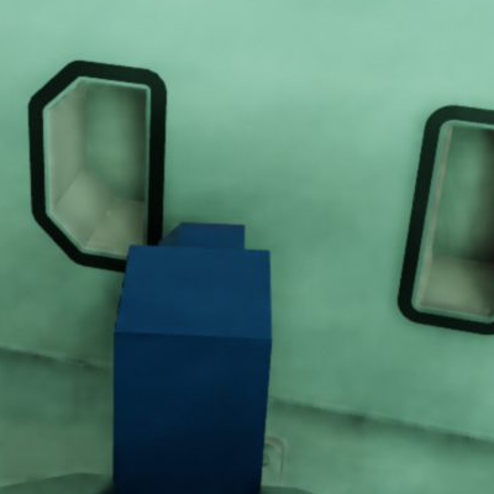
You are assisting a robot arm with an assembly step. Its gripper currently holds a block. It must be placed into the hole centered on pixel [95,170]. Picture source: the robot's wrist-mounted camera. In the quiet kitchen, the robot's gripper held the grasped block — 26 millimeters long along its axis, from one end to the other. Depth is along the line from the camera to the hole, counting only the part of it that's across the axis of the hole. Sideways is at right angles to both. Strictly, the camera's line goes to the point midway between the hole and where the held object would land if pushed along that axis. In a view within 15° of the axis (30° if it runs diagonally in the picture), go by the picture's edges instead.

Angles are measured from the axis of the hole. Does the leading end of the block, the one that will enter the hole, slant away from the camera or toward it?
away
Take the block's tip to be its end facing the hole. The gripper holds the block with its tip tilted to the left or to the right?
The tip is tilted to the left.
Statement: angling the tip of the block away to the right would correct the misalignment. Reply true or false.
true
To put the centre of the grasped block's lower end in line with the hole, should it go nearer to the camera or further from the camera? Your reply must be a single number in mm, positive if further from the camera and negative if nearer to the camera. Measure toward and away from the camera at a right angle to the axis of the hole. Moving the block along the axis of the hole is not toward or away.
-0.4
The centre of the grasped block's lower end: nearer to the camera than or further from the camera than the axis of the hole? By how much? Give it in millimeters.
0.4 mm further
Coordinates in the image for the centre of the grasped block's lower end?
(198, 302)
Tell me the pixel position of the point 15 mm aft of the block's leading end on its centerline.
(192, 380)
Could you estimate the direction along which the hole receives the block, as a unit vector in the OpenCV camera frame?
[0.32, -0.59, 0.74]
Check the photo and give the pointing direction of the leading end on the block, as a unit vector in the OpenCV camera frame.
[0.10, -0.54, 0.83]
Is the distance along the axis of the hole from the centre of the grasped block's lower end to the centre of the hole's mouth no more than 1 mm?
No
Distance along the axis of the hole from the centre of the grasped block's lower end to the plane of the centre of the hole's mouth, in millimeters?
9.8 mm
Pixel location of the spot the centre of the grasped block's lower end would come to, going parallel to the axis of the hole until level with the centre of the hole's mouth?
(223, 253)
